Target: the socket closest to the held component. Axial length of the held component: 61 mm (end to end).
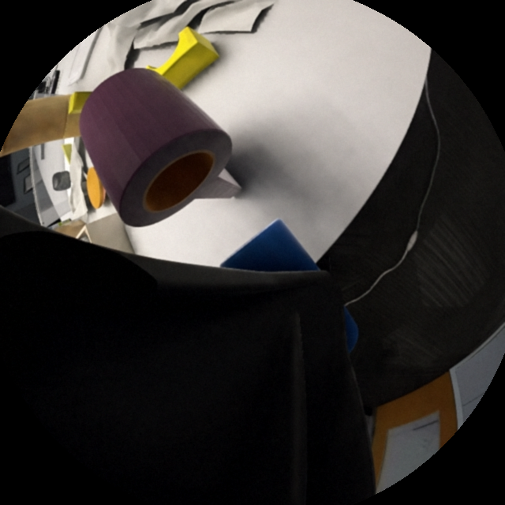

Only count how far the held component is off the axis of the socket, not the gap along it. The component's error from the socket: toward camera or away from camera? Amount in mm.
Away from camera, 4 mm.

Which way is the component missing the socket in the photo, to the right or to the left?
It's missing it to the right.

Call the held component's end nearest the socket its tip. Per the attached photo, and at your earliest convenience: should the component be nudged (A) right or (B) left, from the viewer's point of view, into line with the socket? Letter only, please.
B
